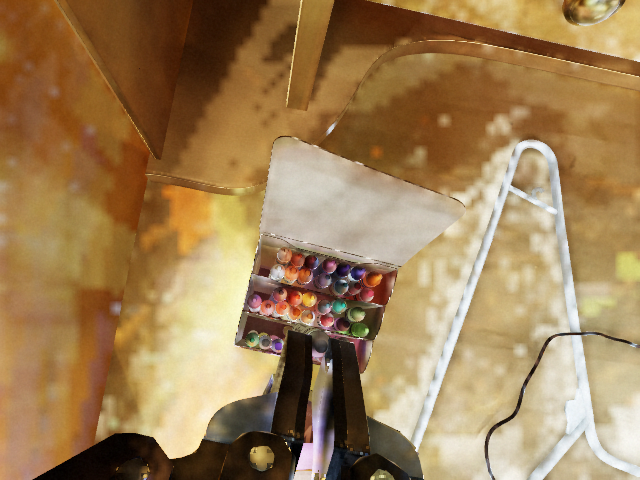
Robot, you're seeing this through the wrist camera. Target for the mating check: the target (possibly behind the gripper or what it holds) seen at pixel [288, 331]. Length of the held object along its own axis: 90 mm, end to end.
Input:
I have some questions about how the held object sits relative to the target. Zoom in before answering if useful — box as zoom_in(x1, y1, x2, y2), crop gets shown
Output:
zoom_in(240, 270, 340, 370)
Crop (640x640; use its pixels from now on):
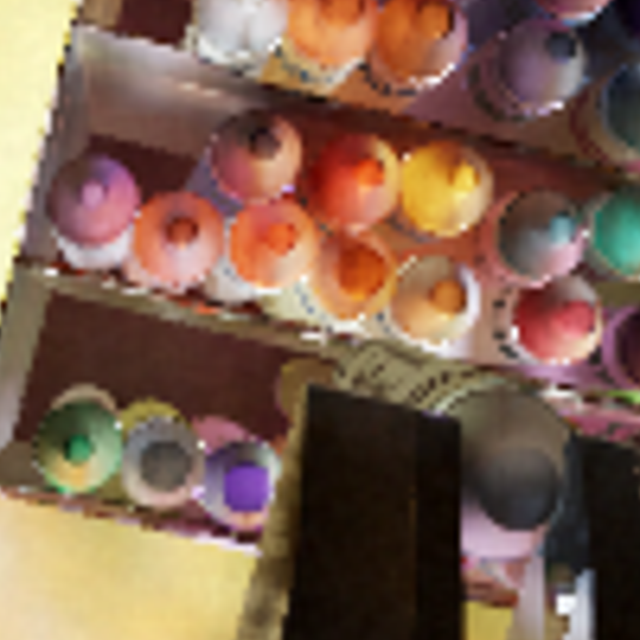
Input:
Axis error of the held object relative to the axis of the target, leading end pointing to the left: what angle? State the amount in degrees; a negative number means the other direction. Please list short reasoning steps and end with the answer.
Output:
Leading end at x=381, y=389
50 mm back along its center line: x=438, y=430
If it were straight, that would be at x=474, y=403
The difference has a component of 35.6 px to the left
At about 17.59 px/mm, that's 35.6 / 17.59 = 2.0 mm
Its tail end leans asin(2.0 / 50) = 2° that way, so its leading end points to the right
Answer: -2
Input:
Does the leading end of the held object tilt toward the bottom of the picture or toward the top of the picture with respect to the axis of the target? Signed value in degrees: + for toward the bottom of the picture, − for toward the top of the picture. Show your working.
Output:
Leading end at x=381, y=389
50 mm back along its center line: x=438, y=430
If it were straight, that would be at x=474, y=403
The difference has a component of 26.2 px toward the bottom of the picture
At about 18.23 px/mm, that's 26.2 / 18.23 = 1.4 mm
Its tail end leans asin(1.4 / 50) = 2° that way, so its leading end points toward the top of the picture
Answer: -2
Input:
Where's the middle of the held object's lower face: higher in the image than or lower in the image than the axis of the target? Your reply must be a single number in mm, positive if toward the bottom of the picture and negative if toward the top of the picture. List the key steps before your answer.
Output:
Leading end at x=381, y=389, target at x=309, y=391
Gap along the axis ≈ 105.0 mm
Pushed straight on, it lands at x=285, y=374
Its miss has a component of 17.5 px toward the top of the picture
Scale that way ≈ 8.93 px/mm
Offset = 17.5 / 8.93 = 2.0 mm
Answer: -2.0
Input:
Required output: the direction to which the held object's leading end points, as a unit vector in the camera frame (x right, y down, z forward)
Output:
[-0.11, 0.17, 0.98]
